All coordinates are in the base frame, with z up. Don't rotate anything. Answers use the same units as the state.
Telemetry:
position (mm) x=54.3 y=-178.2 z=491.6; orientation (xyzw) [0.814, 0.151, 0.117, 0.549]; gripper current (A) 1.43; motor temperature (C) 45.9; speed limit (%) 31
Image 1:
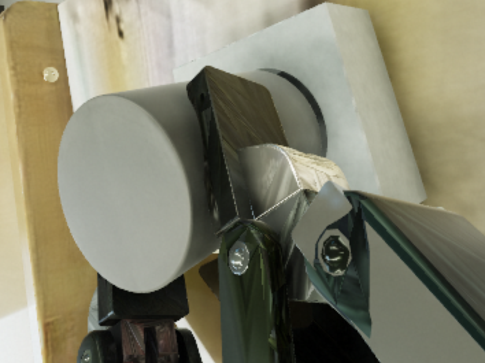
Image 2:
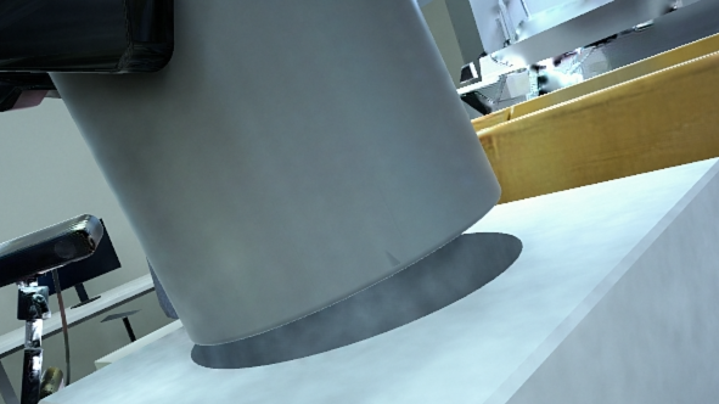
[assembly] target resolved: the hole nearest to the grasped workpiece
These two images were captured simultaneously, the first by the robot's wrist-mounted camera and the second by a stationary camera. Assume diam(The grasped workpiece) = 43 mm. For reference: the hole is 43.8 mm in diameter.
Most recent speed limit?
31%
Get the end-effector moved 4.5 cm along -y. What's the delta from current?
x=0.0 y=-45.0 z=0.0
